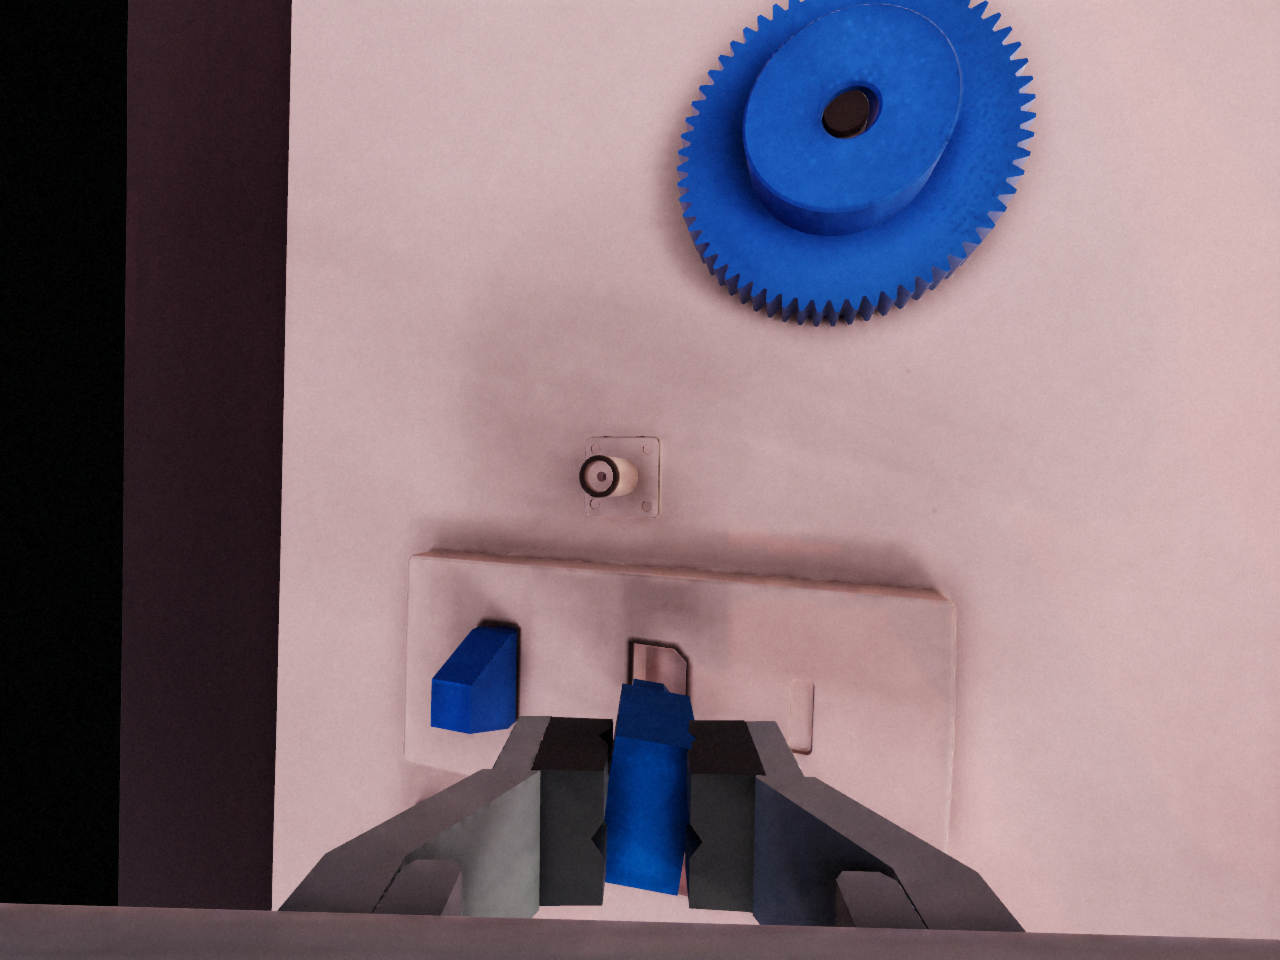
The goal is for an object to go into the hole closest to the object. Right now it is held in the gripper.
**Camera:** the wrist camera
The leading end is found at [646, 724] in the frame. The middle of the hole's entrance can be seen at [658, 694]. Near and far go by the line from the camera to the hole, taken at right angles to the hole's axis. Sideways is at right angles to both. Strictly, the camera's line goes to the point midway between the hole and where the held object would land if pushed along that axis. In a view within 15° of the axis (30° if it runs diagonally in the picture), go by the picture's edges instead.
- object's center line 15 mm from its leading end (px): [646, 772]
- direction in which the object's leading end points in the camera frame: [0.02, -0.03, 1.00]
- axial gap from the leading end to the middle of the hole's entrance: 9.5 mm
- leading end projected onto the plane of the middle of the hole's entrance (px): [658, 703]
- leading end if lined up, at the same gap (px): [645, 715]
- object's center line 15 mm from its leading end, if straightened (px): [622, 767]
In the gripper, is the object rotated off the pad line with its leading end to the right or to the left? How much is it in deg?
0°
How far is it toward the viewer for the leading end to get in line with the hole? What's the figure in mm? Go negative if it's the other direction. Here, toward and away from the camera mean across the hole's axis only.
1.5
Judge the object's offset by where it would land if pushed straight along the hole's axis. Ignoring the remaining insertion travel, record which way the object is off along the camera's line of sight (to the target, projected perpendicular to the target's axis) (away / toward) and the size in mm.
Away, 1.5 mm
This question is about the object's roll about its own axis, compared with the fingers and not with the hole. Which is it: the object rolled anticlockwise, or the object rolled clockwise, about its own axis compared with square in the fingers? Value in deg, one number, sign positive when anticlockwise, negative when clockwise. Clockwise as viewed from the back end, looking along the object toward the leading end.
-9
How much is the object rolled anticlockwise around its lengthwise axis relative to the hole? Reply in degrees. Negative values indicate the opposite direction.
-8
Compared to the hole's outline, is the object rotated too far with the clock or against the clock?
with
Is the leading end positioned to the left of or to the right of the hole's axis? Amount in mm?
right, 1.0 mm
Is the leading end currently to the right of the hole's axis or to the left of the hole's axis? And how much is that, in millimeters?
right, 1.0 mm
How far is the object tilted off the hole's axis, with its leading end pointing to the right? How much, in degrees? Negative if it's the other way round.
-14
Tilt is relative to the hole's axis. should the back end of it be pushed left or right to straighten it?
left
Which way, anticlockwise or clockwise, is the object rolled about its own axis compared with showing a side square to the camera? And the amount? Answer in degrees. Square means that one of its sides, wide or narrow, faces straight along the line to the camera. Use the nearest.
clockwise, 9°
